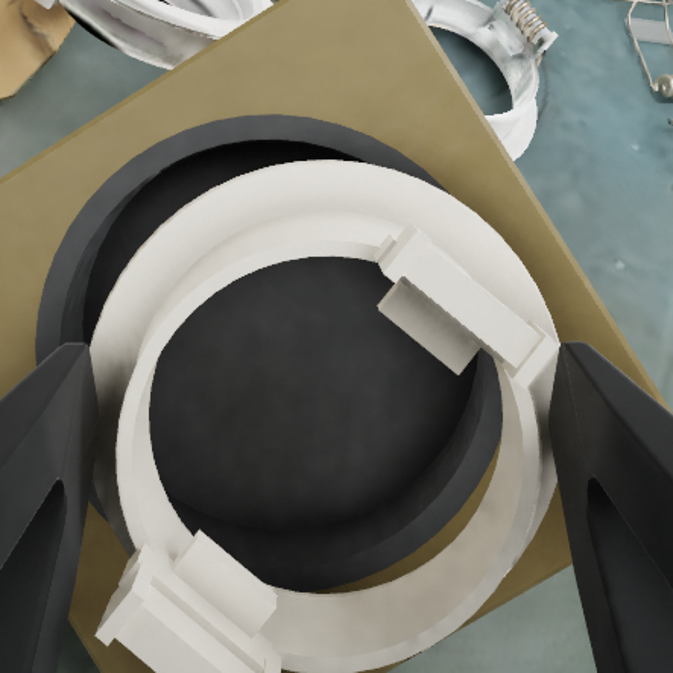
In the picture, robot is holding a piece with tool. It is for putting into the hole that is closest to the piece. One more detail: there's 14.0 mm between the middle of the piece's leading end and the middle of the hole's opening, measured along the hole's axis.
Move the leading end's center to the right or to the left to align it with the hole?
left
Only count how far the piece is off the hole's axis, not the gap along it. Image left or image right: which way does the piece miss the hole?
Image right
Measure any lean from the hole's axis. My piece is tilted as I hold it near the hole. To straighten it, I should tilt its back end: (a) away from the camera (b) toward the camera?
a
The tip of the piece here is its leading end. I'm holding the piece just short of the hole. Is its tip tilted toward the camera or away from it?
Away from the camera.
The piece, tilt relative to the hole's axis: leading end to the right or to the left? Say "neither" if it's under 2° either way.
left
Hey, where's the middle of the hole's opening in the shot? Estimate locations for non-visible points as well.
(271, 354)
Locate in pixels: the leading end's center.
(325, 401)
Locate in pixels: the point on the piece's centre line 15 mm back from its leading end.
(327, 443)
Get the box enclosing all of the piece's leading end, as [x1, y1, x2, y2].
[85, 160, 563, 649]
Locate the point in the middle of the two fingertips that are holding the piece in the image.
(324, 380)
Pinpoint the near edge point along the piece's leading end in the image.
(376, 165)
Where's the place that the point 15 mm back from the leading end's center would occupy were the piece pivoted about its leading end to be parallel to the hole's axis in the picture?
(318, 453)
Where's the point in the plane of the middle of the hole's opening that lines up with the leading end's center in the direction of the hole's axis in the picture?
(330, 363)
